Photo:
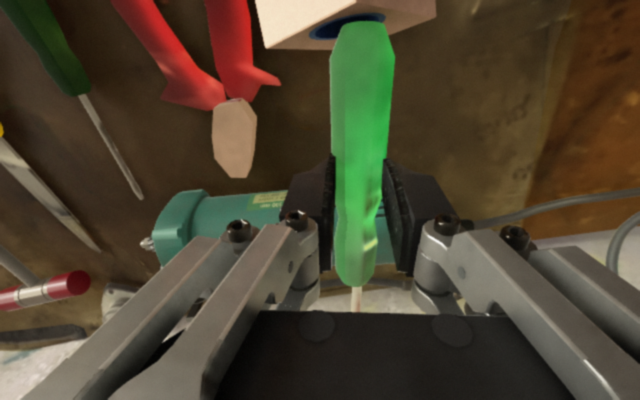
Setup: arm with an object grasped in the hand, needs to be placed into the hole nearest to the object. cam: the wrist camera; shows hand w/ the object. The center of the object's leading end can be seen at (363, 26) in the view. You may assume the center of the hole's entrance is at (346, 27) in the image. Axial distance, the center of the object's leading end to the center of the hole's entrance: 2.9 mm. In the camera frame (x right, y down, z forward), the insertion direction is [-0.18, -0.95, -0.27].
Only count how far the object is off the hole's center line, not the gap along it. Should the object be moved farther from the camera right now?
Yes

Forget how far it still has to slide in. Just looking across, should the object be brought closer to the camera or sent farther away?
farther away

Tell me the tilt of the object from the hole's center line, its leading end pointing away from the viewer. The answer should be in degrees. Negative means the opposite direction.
0

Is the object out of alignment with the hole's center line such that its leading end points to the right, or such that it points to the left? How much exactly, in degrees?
right, 10°

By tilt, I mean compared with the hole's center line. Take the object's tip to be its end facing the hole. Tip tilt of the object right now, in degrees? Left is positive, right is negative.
-10°

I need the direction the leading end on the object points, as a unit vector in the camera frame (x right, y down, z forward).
[0.00, -0.95, -0.30]

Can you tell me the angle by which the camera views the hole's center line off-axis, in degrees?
77°

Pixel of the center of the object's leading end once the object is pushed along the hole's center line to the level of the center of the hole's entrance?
(361, 18)
